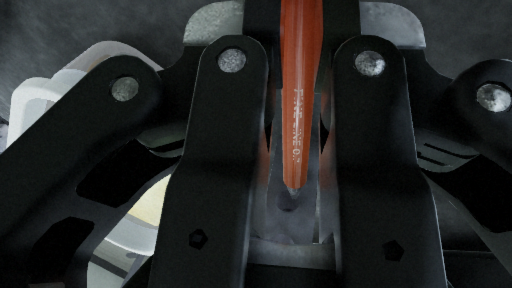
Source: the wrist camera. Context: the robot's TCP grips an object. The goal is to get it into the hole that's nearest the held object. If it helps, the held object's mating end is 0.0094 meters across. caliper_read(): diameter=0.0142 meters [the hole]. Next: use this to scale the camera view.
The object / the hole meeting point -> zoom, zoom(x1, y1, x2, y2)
zoom(230, 150, 330, 250)
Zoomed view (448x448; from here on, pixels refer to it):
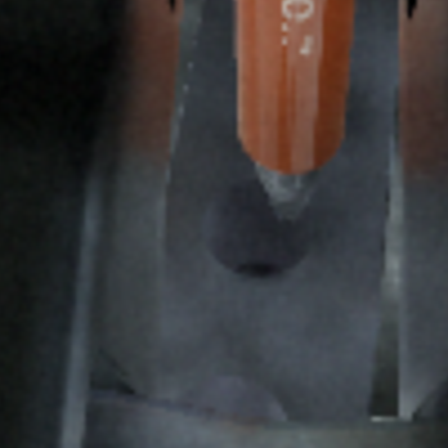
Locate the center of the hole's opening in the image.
(258, 226)
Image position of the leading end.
(287, 223)
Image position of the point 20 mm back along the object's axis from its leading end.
(290, 140)
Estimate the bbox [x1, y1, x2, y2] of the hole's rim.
[202, 179, 315, 276]
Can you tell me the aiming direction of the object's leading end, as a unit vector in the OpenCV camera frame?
[0.08, 0.61, 0.79]
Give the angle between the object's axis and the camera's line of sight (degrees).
28
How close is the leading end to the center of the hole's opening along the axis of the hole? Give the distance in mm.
1.1 mm
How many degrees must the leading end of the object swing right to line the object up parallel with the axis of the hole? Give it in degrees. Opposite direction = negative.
0
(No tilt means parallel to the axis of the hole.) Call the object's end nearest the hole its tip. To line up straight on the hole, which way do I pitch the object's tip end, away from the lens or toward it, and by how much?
Toward the lens, 3°
